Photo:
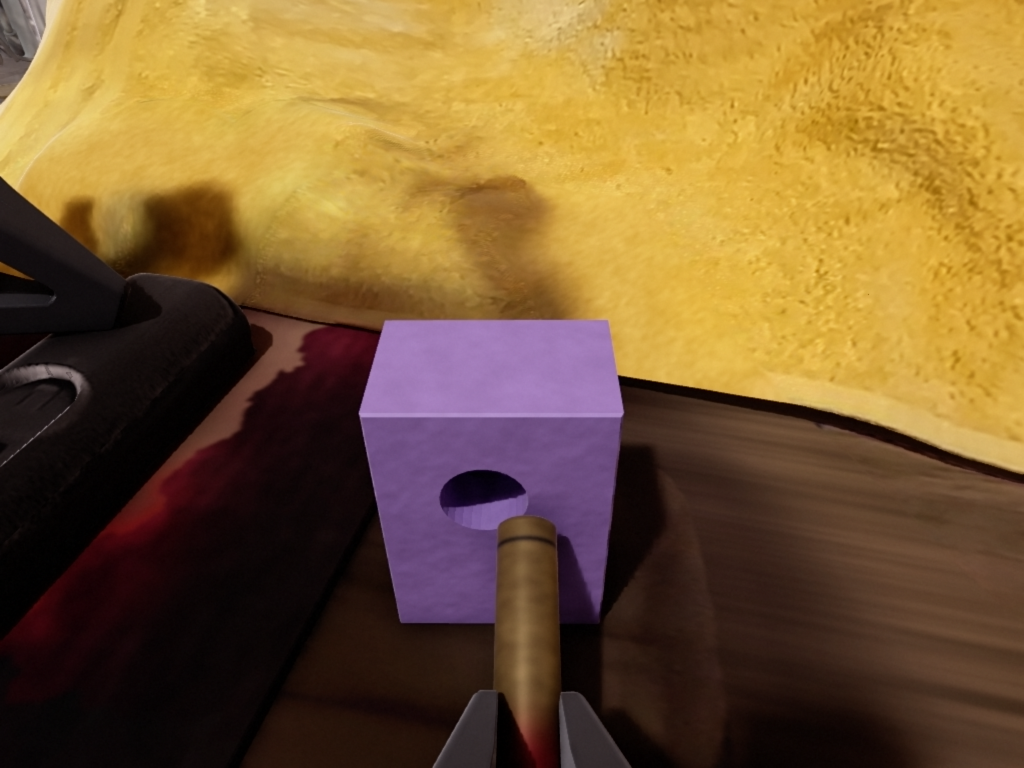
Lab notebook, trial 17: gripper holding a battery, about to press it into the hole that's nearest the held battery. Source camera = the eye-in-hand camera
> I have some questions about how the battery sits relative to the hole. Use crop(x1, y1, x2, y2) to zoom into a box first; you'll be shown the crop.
crop(300, 370, 680, 750)
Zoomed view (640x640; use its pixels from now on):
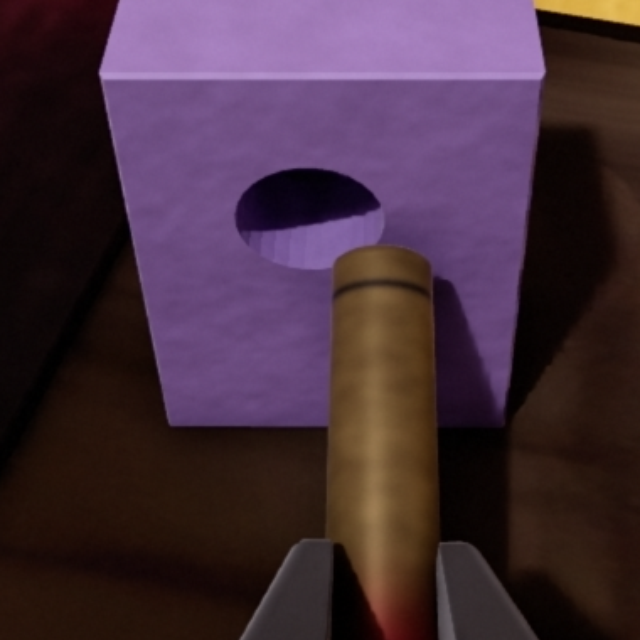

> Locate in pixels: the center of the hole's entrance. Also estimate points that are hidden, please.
x=309, y=220

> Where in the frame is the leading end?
x=381, y=253

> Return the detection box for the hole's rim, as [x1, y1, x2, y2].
[234, 167, 384, 269]

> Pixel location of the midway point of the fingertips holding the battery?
x=384, y=598

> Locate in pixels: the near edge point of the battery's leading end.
x=383, y=232

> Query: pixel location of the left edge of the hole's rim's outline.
x=234, y=218

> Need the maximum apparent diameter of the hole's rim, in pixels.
150 px

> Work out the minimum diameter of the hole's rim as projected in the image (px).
101 px

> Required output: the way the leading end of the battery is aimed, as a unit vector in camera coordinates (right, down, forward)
[0.01, -0.81, 0.59]

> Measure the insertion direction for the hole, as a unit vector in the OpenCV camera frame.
[0.01, -0.62, 0.78]

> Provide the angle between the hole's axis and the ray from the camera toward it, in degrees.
48 deg

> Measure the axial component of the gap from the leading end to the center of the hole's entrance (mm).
3 mm

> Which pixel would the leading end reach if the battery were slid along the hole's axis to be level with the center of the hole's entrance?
x=381, y=232

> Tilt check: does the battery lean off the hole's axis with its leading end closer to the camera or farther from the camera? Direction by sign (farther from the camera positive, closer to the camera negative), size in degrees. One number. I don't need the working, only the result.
-15

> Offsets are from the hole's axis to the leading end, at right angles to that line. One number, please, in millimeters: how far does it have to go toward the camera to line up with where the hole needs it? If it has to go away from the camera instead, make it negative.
+2 mm

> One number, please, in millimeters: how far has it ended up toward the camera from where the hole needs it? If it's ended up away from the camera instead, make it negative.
-2 mm

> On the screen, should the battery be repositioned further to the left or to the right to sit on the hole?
It should be repositioned further to the left.

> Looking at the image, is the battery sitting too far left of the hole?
No

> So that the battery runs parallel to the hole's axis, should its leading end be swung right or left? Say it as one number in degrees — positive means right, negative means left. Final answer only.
+1
